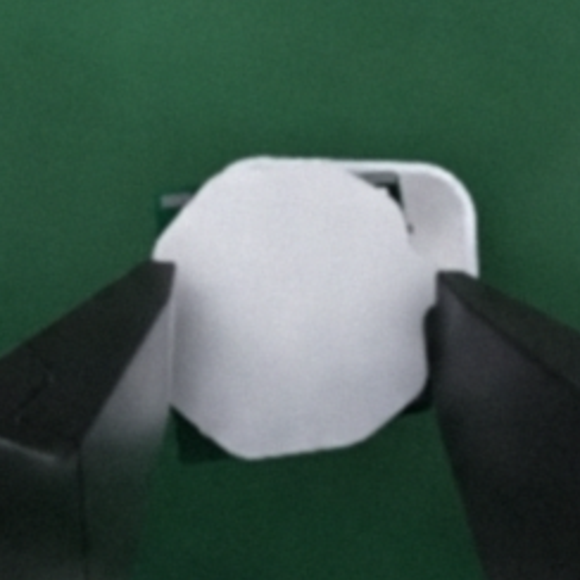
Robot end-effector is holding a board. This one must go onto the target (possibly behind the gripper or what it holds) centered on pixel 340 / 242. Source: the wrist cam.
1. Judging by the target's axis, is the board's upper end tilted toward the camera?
Yes
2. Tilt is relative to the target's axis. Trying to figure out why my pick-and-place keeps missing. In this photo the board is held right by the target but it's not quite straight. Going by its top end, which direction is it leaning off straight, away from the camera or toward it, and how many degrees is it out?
Toward the camera, 5°
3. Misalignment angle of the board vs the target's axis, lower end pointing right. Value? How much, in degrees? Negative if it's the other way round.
-6
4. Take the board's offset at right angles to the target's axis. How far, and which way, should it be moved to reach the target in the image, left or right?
4.0 mm right
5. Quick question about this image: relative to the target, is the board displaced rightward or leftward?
It's displaced leftward.
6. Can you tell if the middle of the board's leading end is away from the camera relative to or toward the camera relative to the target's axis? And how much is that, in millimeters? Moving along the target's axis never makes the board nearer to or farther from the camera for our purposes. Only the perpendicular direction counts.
Toward, 14.2 mm
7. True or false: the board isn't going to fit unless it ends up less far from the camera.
False
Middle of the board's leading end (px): [292, 312]
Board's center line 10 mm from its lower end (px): [303, 304]
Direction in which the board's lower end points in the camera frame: [-0.08, 0.36, 0.93]
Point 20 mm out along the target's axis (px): [355, 196]
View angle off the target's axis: 18°
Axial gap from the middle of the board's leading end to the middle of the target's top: 7.4 mm
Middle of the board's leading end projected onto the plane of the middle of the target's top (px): [290, 323]
